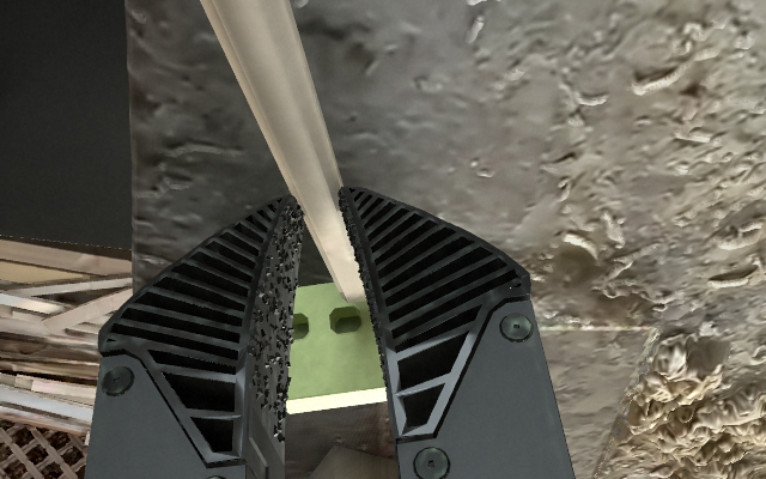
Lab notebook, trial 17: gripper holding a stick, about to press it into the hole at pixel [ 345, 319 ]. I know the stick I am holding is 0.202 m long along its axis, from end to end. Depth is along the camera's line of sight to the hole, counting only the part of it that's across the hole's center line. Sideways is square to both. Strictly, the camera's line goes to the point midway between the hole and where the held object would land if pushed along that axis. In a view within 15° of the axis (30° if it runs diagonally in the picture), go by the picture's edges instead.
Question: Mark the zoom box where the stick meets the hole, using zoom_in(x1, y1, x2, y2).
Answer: zoom_in(310, 240, 440, 370)
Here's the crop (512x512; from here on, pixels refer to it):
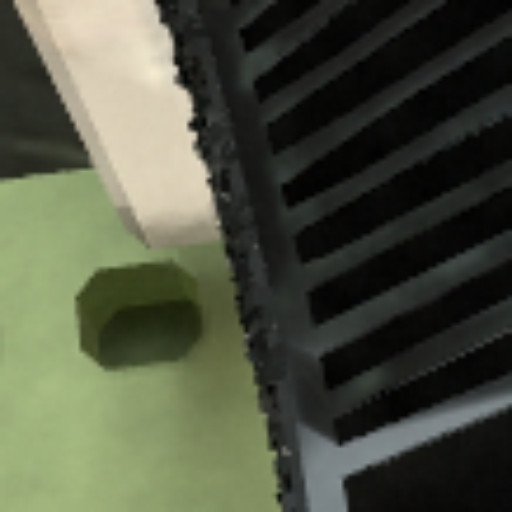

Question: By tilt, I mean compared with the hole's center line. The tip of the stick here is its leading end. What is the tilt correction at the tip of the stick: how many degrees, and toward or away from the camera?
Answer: 5° toward the camera

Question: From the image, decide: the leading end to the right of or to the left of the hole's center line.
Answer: right

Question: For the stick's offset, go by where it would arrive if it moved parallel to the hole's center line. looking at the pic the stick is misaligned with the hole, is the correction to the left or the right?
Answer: to the left

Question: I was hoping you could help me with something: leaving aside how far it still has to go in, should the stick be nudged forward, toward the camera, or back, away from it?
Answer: forward

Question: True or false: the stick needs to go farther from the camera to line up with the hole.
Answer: False

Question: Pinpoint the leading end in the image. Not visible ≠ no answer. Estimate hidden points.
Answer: (181, 198)

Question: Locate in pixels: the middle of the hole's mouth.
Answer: (139, 314)

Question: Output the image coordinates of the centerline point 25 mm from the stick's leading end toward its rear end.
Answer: (155, 130)

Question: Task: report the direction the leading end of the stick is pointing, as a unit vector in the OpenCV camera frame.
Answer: [0.05, 0.28, 0.96]

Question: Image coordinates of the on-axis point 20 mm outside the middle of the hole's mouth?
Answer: (109, 256)

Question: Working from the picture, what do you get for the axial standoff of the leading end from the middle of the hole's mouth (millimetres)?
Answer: 13 mm

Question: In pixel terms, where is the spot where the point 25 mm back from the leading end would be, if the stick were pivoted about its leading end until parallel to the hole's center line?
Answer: (145, 108)

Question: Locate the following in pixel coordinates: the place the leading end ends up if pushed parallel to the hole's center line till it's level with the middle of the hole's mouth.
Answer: (197, 238)
